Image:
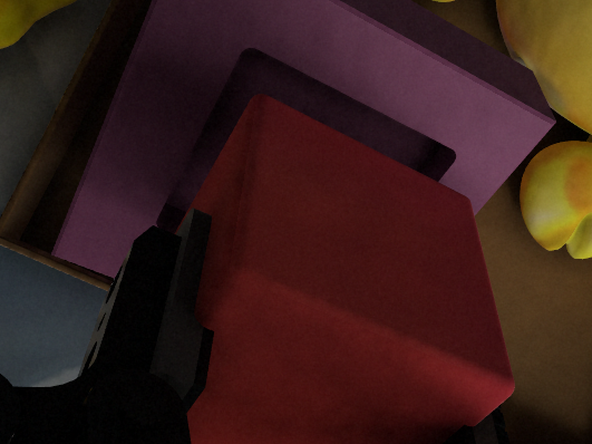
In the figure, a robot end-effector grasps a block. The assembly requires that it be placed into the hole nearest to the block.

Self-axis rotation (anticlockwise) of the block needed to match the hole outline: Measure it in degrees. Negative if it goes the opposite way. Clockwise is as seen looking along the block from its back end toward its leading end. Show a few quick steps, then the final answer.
Across its leading end, its midline runs from (201, 184) to (404, 274)
Matched to the hole, that would run from (200, 185) to (405, 273)
So it's rolled about 1° clockwise
Answer: 1
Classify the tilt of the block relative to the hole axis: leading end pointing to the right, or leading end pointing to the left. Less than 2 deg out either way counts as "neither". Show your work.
Leading end at (308, 231)
50 mm back along its center line: (303, 427)
If it were straight, that would be at (300, 426)
The difference has a component of 3.4 px to the right
At about 6.24 px/mm, that's 3.4 / 6.24 = 0.5 mm
Its back end leans asin(0.5 / 50) = 1° that way, so its leading end points to the left
Answer: neither
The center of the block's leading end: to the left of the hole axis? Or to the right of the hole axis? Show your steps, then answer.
Leading end at (308, 231), hole at (300, 191)
Gap along the axis ≈ 12.3 mm
Pushed straight in, it lands at (309, 197)
Its miss has a component of 9.6 px to the right
Scale that way ≈ 4.42 px/mm
Offset = 9.6 / 4.42 = 2.2 mm
Answer: right
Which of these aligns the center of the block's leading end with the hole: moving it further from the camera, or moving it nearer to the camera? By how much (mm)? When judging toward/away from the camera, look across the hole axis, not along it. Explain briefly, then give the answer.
Leading end at (308, 231), hole at (300, 191)
Gap along the axis ≈ 12.3 mm
Pushed straight in, it lands at (309, 197)
Its miss has a component of 5.6 px further from the camera
Scale that way ≈ 3.6 px/mm
Offset = 5.6 / 3.6 = 1.6 mm
Answer: nearer, 1.6 mm
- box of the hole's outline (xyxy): [153, 43, 460, 303]
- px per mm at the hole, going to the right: 4.4
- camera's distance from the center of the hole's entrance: 16.1 cm
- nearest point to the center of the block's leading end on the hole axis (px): (298, 225)
